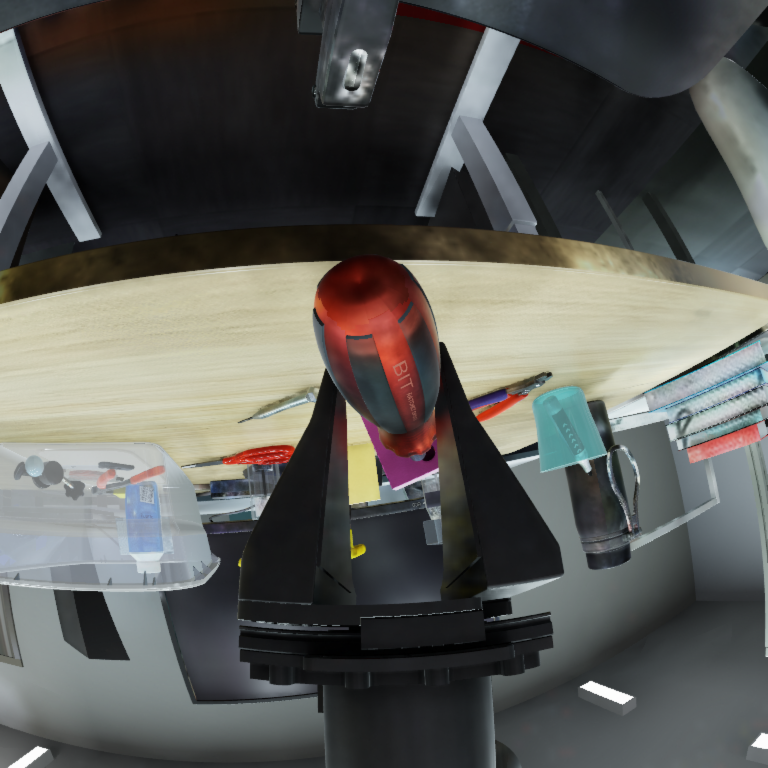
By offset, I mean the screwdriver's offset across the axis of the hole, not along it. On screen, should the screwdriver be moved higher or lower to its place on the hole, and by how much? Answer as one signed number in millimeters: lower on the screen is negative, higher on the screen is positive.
+2.1 mm

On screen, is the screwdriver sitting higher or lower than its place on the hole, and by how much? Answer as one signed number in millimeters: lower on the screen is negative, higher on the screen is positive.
-2.1 mm

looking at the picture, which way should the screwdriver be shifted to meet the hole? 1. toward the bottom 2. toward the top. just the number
2

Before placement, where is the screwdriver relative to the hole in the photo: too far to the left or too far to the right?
It's too far to the left.

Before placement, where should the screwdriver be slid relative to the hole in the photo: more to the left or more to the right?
It should be slid more to the right.

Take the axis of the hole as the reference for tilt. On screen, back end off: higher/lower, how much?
Higher, 5.3°
